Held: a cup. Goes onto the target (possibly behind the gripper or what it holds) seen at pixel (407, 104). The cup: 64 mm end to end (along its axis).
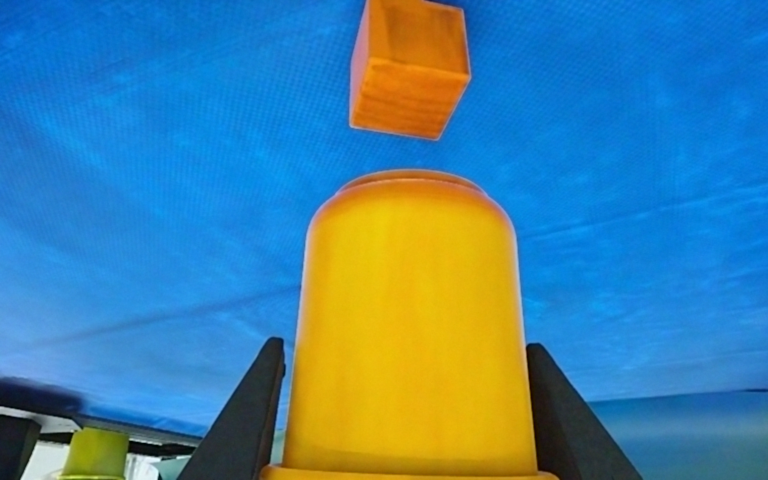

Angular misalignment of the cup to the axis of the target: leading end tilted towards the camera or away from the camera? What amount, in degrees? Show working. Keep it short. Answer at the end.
If it were straight, the cup would be seen about 58° from end-on
It's seen about 65° from end-on
Its rear end leans 65 - 58 = 7° away from the camera, so its leading end points towards the camera
=> 7 degrees towards
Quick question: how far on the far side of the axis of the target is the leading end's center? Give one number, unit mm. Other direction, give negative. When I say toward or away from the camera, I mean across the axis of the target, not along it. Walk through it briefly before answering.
Leading end at (410, 205), target at (407, 104)
Gap along the axis ≈ 24.8 mm
Pushed straight on, it lands at (407, 127)
Its miss has a component of 23.0 px away from the camera
Scale that way ≈ 2.59 px/mm
Offset = 23.0 / 2.59 = 8.9 mm
=> 8.9
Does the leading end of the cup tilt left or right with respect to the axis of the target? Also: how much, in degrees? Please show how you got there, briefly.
Leading end at (410, 205)
50 mm back along its center line: (408, 419)
If it were straight, that would be at (419, 415)
The difference has a component of 10.8 px left
At about 4.82 px/mm, that's 10.8 / 4.82 = 2.2 mm
Its rear end leans asin(2.2 / 50) = 3° that way, so its leading end points right
=> 3 degrees right
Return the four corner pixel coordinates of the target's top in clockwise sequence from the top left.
(368, 58), (473, 77), (438, 142), (348, 128)
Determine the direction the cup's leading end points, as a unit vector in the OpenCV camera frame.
[0.03, -0.93, 0.36]
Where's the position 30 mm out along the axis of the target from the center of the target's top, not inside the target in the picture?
(410, 204)
